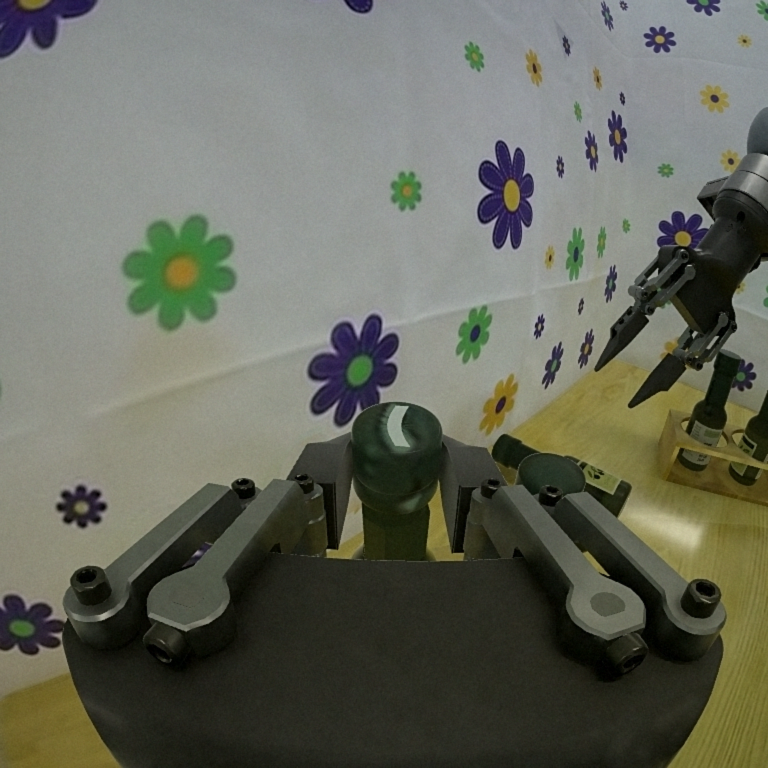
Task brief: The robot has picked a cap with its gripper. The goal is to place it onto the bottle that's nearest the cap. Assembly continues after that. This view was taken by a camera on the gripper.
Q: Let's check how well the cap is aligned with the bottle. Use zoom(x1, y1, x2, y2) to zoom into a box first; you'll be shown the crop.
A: zoom(290, 400, 460, 570)
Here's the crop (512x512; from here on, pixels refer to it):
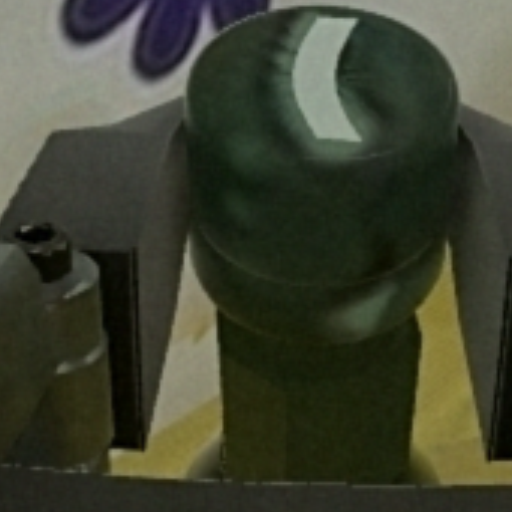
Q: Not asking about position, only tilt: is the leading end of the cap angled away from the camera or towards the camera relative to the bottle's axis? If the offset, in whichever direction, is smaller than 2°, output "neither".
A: Away
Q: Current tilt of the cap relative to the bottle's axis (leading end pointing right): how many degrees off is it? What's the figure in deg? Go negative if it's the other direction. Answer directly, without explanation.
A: -0.6
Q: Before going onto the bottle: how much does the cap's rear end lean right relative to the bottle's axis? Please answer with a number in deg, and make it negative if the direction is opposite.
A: 0.6
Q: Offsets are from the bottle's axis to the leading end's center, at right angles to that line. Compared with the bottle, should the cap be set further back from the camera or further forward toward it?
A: Further forward
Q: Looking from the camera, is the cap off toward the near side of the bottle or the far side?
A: Far side
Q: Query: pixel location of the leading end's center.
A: (316, 256)
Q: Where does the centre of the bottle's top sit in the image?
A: (316, 316)
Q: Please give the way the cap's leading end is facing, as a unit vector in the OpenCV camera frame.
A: [-0.01, 0.86, 0.51]
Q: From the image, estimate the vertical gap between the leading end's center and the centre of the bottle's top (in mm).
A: 4.4 mm
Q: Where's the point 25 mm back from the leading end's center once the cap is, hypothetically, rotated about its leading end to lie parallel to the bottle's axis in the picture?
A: (320, 89)
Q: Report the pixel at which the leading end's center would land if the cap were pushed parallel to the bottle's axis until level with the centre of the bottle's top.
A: (316, 282)
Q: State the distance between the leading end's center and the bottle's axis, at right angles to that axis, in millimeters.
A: 6.3 mm
